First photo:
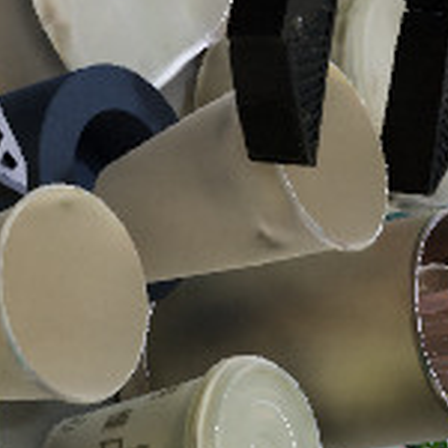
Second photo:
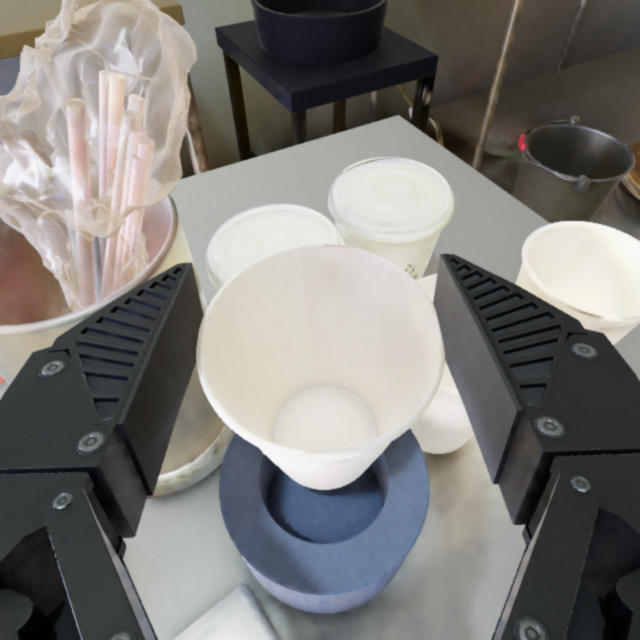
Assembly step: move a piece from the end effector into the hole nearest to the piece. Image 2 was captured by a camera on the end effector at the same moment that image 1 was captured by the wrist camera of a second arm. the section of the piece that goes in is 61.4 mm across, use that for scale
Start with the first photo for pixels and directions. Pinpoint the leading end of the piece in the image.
[134, 221]

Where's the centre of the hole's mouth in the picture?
[125, 183]

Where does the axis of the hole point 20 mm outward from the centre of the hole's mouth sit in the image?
[161, 173]

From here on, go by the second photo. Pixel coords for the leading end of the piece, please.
[324, 436]

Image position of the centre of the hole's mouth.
[324, 473]

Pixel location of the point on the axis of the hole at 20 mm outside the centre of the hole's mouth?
[323, 457]

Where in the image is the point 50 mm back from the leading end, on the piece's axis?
[322, 396]

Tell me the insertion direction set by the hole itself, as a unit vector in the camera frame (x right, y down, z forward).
[0.01, 0.64, 0.77]

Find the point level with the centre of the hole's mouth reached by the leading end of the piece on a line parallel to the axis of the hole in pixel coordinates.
[324, 440]

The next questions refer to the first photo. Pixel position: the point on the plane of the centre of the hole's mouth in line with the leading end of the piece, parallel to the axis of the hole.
[126, 223]

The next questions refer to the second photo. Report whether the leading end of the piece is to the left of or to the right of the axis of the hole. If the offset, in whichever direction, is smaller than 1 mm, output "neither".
neither

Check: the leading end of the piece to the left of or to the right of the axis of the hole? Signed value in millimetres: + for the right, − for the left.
+0.2

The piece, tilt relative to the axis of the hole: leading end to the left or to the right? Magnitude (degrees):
right, 1°

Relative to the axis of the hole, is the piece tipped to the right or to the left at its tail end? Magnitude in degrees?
left, 1°

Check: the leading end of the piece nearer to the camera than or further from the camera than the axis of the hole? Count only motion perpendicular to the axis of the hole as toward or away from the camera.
further

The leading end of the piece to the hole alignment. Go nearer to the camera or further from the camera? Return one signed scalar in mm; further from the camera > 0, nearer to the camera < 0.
-17.3

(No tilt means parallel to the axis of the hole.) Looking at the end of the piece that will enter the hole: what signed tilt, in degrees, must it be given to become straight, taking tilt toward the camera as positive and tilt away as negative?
6°

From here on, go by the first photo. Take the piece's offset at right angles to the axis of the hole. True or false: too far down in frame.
True

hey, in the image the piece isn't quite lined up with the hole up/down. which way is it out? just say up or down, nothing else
down
